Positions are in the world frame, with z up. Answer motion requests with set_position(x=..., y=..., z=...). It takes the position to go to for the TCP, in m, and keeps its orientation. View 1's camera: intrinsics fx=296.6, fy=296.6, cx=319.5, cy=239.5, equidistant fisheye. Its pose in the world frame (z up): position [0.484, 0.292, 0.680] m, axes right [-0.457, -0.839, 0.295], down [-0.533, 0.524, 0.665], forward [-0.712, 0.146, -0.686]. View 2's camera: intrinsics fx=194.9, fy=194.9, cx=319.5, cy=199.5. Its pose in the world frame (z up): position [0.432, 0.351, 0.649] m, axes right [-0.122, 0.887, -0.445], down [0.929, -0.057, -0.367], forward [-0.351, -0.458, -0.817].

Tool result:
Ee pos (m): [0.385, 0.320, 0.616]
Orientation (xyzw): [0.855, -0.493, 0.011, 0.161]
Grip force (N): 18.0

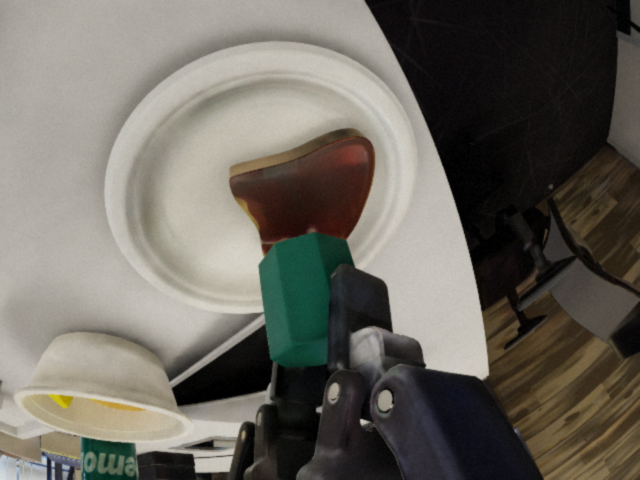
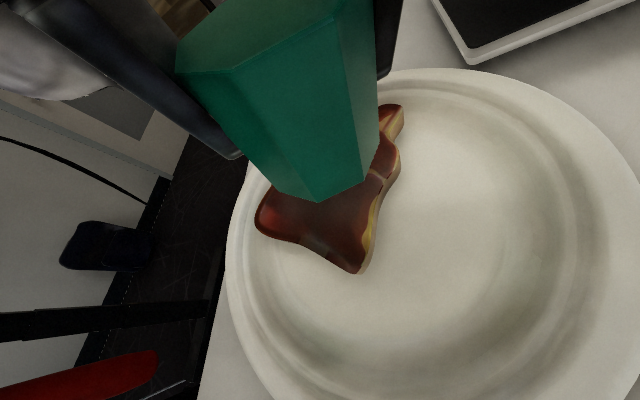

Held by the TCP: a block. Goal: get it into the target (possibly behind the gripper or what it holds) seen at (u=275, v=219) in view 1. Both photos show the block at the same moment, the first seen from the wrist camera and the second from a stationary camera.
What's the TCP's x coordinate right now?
0.385

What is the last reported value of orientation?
[0.855, -0.493, 0.011, 0.161]

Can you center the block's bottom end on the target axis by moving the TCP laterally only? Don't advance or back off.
set_position(x=0.395, y=0.324, z=0.616)
